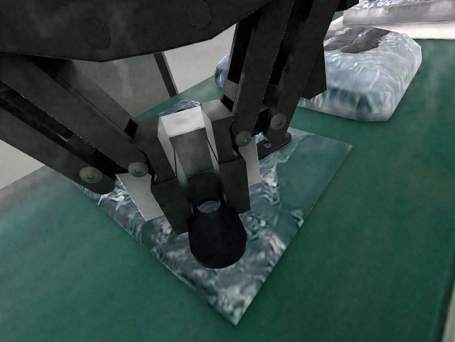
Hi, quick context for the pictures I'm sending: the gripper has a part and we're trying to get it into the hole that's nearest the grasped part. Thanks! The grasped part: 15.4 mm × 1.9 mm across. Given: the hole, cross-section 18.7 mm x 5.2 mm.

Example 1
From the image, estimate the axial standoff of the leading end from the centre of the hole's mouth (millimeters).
1 mm
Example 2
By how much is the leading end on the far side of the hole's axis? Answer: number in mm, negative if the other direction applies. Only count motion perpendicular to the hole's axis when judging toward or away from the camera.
-2
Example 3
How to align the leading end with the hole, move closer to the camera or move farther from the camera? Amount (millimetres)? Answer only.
Farther, 2 mm
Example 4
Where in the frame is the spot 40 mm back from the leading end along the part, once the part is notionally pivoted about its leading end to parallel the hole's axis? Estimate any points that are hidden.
(222, 256)
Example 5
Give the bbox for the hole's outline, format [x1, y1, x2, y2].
[180, 166, 224, 186]
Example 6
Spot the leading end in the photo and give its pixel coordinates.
(200, 174)
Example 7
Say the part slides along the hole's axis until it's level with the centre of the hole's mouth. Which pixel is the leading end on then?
(200, 173)
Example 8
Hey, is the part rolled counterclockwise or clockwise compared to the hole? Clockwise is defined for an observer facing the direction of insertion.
Clockwise
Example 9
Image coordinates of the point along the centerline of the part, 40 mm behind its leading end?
(223, 256)
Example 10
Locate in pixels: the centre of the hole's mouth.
(202, 176)
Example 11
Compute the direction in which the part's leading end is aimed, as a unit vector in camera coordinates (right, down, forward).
[-0.26, -0.49, 0.83]
